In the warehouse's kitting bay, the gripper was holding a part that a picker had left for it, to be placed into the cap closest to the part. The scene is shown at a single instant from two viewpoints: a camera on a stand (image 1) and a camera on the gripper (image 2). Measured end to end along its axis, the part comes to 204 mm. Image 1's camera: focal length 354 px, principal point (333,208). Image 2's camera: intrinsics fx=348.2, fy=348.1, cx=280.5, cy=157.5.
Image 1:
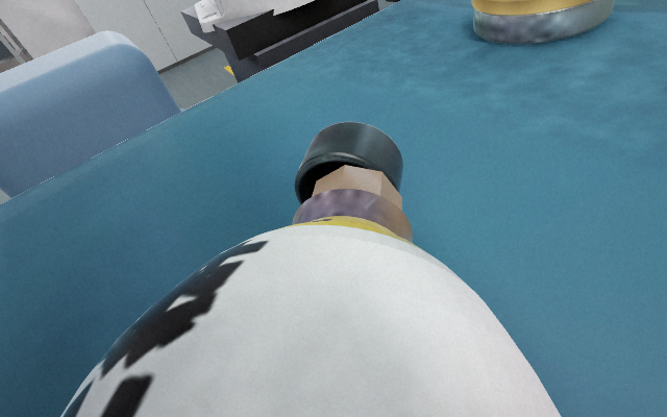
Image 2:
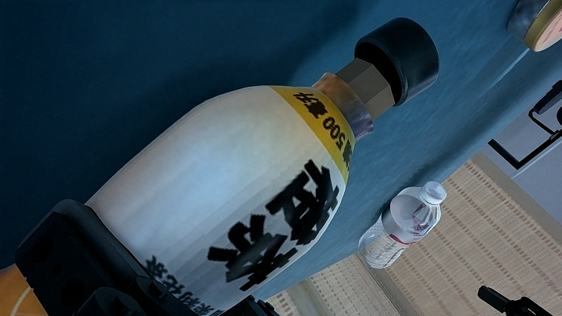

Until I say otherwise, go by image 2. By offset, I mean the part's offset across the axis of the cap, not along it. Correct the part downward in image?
No
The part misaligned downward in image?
Yes
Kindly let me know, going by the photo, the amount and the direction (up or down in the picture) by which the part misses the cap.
Down, 2.3 mm
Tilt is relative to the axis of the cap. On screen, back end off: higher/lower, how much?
Lower, 6°
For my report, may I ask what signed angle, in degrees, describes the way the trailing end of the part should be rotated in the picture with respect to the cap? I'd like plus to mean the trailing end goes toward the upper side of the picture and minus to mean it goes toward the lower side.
+6°
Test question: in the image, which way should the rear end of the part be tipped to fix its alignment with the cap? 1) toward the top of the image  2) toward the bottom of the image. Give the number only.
1
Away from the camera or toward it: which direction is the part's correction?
Toward the camera.
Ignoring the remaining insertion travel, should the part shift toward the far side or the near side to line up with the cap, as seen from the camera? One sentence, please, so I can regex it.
It should shift toward the near side.
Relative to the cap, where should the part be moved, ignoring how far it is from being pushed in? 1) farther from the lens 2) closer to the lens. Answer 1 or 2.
2
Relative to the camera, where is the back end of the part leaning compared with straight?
Away from the camera
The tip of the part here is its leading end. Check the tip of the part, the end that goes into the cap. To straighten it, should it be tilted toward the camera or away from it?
Away from it
